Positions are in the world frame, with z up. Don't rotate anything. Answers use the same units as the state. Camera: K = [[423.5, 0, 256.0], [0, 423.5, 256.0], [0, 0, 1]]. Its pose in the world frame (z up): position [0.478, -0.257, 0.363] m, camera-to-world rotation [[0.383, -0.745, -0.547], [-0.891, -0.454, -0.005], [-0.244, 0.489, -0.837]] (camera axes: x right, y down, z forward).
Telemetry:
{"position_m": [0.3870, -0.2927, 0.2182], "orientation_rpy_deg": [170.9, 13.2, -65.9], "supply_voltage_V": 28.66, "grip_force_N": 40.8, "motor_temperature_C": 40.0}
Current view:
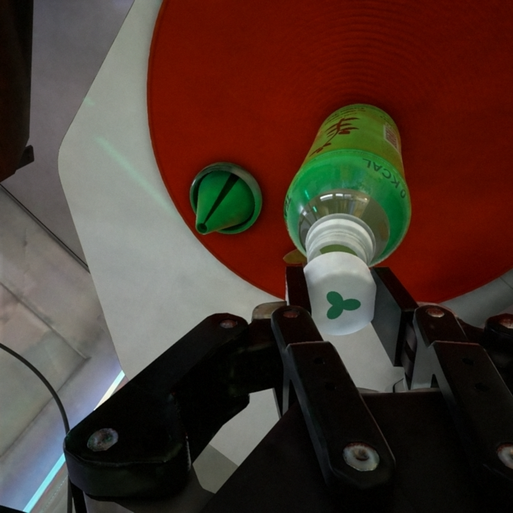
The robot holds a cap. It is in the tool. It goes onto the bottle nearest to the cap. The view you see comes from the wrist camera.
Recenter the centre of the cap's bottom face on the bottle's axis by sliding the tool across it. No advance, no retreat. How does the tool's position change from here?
[0.0013, 0.0010, 0.0000]
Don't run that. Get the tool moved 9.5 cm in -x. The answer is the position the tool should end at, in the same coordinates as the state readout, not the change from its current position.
[0.2920, -0.2927, 0.2182]
